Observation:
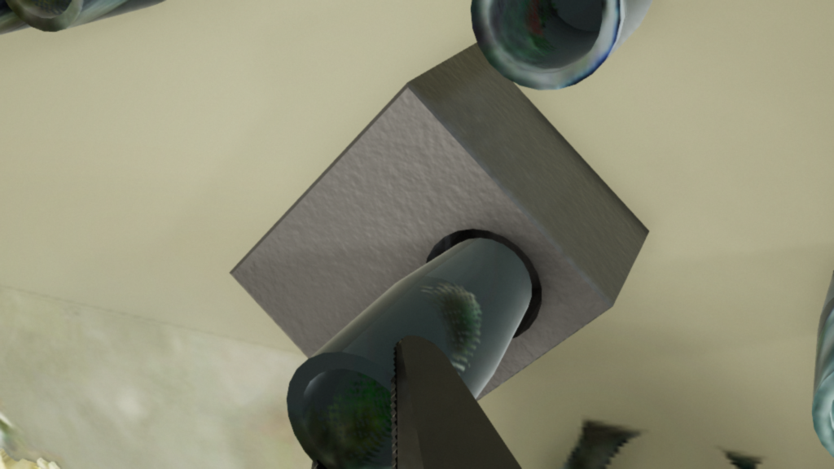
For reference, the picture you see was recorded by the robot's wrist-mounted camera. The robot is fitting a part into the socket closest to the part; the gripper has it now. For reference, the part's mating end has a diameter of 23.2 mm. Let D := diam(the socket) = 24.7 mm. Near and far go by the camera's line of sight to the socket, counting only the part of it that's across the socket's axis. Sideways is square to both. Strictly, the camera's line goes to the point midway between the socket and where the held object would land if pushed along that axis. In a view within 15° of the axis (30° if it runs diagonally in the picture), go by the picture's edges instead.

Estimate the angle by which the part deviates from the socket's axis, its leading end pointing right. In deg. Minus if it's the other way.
+2
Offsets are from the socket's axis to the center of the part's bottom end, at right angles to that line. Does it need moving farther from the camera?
Yes.
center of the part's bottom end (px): (485, 283)
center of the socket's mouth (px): (481, 286)
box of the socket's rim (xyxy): [424, 228, 541, 342]
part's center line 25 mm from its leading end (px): (432, 341)
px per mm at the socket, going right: 5.0
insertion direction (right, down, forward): [0.40, -0.38, 0.84]
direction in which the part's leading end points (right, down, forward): [0.43, -0.35, 0.83]
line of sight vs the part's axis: 33°
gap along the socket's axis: 3.2 mm
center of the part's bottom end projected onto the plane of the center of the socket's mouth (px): (491, 276)
